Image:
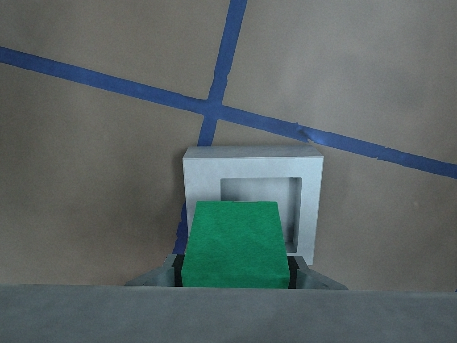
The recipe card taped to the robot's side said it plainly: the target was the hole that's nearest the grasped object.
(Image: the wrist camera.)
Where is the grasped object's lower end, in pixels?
[236, 234]
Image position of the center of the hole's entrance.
[260, 217]
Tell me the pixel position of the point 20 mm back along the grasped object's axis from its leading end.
[237, 260]
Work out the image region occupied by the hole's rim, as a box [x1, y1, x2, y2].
[219, 176, 302, 253]
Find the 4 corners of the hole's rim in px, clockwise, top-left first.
[219, 178], [302, 176], [296, 253], [221, 253]
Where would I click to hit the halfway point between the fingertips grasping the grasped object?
[234, 266]
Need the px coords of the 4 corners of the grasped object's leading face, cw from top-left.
[196, 200], [278, 201], [271, 263], [200, 262]
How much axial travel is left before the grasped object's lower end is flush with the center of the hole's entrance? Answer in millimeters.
13.4 mm
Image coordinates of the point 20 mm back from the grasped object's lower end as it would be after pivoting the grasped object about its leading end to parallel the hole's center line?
[237, 254]
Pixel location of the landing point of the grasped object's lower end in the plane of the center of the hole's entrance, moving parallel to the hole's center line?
[236, 223]
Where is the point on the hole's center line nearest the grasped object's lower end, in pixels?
[262, 228]
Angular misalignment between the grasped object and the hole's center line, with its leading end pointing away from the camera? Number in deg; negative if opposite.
-11
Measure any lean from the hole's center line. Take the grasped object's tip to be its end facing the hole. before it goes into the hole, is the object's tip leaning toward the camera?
yes
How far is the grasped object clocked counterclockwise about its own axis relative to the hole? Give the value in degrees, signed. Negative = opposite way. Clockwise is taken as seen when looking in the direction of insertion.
-1
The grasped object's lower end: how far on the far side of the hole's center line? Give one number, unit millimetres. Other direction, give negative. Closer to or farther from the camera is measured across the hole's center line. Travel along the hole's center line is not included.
2.4
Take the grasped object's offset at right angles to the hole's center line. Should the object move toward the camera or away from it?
toward
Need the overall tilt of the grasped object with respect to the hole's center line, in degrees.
11
